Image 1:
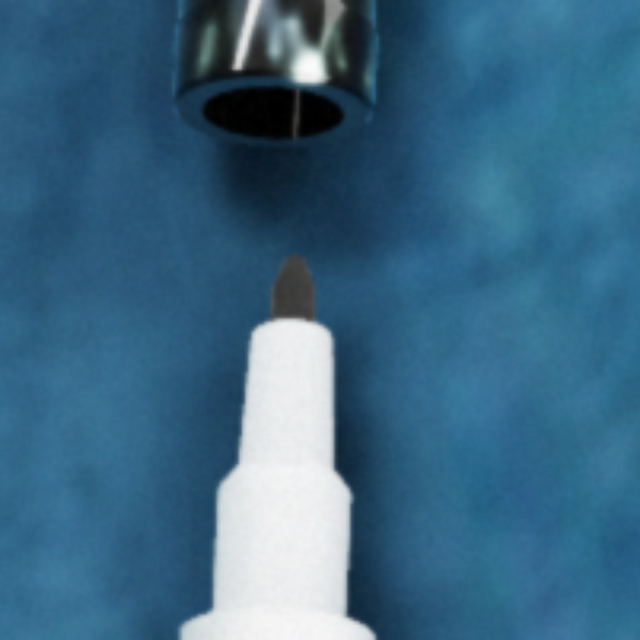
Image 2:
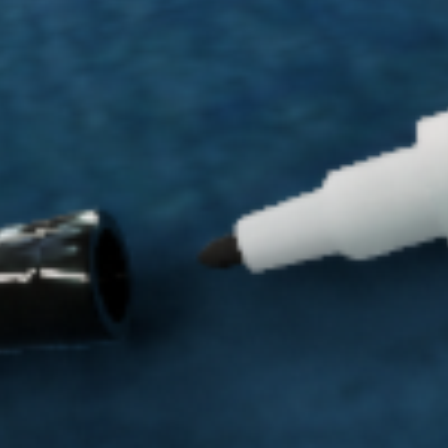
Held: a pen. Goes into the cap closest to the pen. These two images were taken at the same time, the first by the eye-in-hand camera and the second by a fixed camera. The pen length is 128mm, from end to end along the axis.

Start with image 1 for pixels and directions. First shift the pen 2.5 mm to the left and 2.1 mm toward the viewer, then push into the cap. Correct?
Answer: No. Swing the pen's rear end 11° away from the viewer, pivoting on its leading end. Then make that move, and slide it straight in.
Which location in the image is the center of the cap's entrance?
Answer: [272, 113]
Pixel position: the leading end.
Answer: [295, 259]
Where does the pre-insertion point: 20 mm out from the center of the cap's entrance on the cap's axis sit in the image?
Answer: [260, 376]
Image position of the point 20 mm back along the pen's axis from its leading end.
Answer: [284, 498]
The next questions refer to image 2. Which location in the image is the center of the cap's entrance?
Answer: [112, 275]
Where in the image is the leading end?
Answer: [200, 259]
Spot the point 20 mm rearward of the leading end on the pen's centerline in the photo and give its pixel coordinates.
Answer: [349, 214]
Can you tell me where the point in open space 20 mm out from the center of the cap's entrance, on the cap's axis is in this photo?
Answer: [272, 252]
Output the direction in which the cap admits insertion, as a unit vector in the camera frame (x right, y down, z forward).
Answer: [-0.98, 0.15, 0.09]
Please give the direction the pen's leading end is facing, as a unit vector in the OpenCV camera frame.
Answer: [-0.93, 0.28, 0.22]
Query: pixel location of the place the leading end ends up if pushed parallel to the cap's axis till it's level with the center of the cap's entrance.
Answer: [120, 271]
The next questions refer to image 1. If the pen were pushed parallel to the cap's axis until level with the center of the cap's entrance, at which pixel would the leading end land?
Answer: [302, 123]
